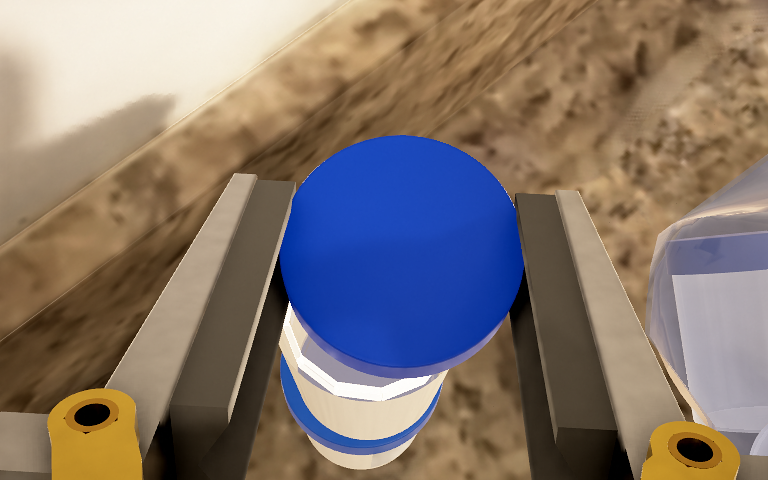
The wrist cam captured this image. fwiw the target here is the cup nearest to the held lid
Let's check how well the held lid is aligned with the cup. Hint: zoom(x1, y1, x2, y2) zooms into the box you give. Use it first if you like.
zoom(190, 80, 570, 460)
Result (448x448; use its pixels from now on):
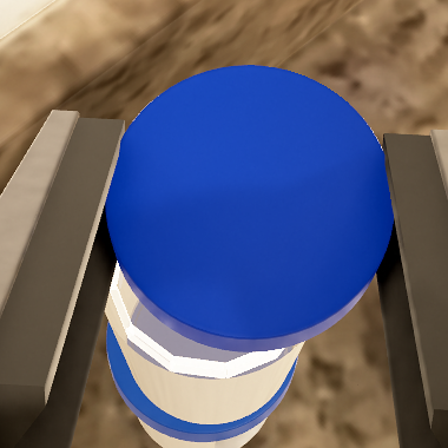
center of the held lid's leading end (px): (248, 214)
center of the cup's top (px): (213, 266)
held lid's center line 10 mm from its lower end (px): (250, 195)
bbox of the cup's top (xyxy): [107, 172, 315, 369]
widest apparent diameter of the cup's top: 209 px
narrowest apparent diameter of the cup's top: 196 px
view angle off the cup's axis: 19°
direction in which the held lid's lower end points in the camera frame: [-0.01, 0.32, 0.95]
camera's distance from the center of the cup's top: 20.2 cm
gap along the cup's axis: 26.3 mm
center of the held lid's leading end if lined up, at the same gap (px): (215, 214)
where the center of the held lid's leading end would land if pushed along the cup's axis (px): (242, 266)
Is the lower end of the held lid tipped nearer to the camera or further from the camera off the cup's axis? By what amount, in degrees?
4° further
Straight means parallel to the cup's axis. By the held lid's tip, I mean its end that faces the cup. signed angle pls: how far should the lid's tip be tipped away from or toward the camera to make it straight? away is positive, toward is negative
-4°
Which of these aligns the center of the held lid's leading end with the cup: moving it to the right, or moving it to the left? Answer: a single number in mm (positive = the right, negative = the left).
-5.4
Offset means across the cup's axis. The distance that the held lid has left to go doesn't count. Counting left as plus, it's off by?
-5.4 mm
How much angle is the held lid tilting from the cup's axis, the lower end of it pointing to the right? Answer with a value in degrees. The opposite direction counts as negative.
1
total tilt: 4°
